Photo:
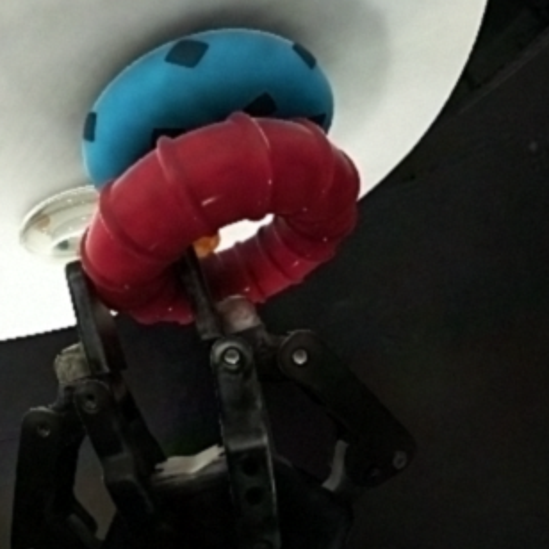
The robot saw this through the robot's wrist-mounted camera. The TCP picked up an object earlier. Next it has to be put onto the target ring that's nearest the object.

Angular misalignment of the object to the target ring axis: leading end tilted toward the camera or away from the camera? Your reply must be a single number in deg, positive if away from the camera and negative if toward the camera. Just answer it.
+15
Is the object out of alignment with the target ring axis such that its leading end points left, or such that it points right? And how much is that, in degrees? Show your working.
Leading end at x=214, y=208
20 mm back along its center line: x=234, y=255
If it were straight, that would be at x=231, y=260
The difference has a component of 4.5 px right
At about 2.97 px/mm, that's 4.5 / 2.97 = 1.5 mm
Its back end leans asin(1.5 / 20) = 4° that way, so its leading end points left
Final answer: left, 4°
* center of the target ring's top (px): x=226, y=172
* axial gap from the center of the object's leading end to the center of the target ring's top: 11.2 mm
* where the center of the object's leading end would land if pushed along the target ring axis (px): x=205, y=180
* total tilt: 15°
